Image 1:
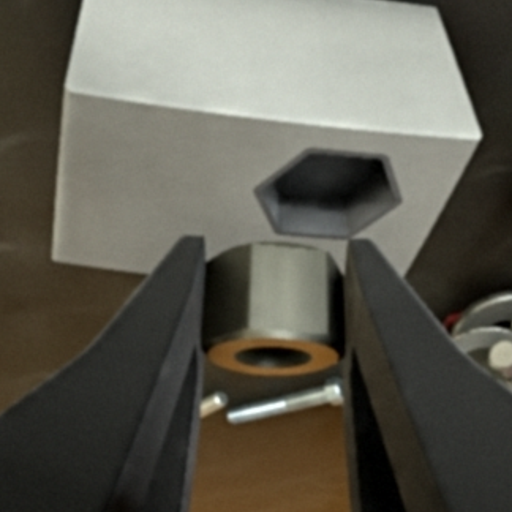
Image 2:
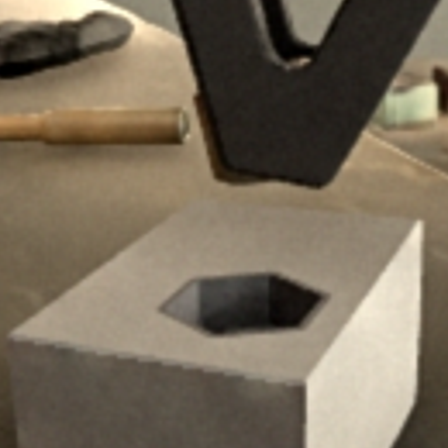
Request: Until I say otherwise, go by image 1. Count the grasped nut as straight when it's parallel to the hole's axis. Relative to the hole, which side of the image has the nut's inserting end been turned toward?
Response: Right
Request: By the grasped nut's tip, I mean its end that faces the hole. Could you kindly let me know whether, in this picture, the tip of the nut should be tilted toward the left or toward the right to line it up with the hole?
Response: The tip should be tilted toward the left.
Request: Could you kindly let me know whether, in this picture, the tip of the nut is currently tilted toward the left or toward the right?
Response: The tip is tilted toward the right.
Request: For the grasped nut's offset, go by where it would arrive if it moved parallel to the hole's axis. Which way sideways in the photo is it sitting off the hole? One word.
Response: left
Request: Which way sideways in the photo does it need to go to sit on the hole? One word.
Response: right
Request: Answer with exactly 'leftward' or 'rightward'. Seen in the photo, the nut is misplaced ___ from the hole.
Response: leftward
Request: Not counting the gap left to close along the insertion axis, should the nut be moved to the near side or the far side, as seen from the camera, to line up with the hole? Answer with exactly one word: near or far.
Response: far
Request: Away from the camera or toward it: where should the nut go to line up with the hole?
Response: Away from it
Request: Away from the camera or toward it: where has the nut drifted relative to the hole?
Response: Toward it
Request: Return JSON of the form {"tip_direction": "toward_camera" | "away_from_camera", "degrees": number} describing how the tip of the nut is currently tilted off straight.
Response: {"tip_direction": "toward_camera", "degrees": 11}
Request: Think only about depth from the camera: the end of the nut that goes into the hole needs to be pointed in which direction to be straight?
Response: Away from the camera
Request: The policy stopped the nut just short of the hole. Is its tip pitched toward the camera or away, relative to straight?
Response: Its tip is pitched toward the camera.
